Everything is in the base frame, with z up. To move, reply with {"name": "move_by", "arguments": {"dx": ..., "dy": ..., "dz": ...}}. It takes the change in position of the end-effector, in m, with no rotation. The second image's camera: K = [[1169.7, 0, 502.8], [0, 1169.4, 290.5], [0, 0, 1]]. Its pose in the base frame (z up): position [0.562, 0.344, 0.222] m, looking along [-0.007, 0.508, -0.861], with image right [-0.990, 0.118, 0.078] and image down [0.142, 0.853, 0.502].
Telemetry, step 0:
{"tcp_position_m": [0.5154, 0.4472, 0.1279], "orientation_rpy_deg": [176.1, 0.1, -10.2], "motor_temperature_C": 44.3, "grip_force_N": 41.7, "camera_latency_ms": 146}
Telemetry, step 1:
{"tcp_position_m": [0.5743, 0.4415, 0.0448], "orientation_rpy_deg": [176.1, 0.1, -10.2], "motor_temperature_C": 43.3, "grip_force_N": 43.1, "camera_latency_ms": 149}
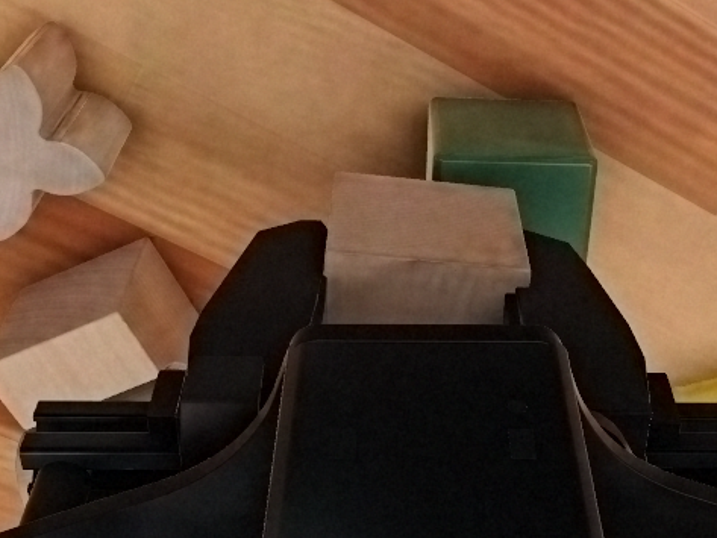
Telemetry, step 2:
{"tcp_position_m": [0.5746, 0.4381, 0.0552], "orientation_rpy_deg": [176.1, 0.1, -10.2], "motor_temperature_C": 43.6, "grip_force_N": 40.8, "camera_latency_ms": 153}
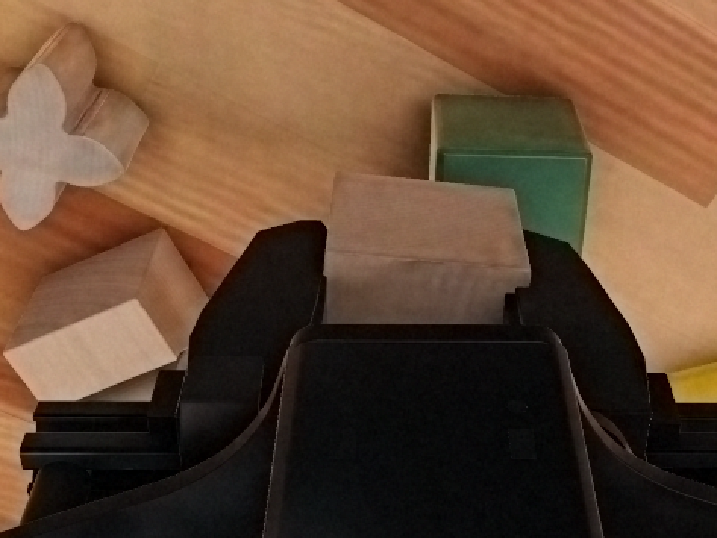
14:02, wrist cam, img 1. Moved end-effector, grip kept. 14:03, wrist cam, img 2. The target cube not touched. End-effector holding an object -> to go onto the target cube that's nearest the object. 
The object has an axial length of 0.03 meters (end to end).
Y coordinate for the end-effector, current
0.4381 m
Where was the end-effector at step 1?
[0.5743, 0.4415, 0.0448]
